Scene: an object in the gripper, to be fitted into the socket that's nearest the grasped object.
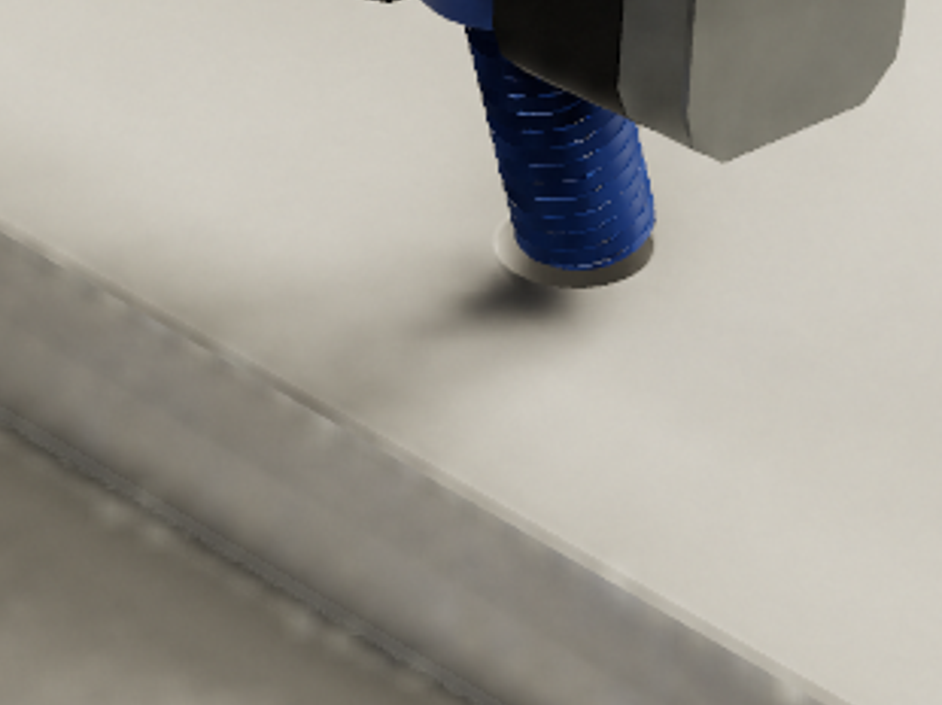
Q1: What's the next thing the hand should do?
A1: Swing the object's tail end 11.4° right and 8.7° away from the camera, pivoting on its bottom. Move the object 1 mm left and 4 mm away from the camera. Then push it straight in.
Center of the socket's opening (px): (574,242)
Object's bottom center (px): (586,227)
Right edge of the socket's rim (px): (652,245)
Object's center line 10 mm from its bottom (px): (555,96)
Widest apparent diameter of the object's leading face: 143 px
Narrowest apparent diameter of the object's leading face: 93 px
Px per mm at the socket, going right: 17.2
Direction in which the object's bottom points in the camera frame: [0.14, 0.76, 0.63]
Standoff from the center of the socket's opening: 4 mm
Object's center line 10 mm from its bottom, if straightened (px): (591,79)
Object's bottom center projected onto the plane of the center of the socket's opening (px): (584,280)
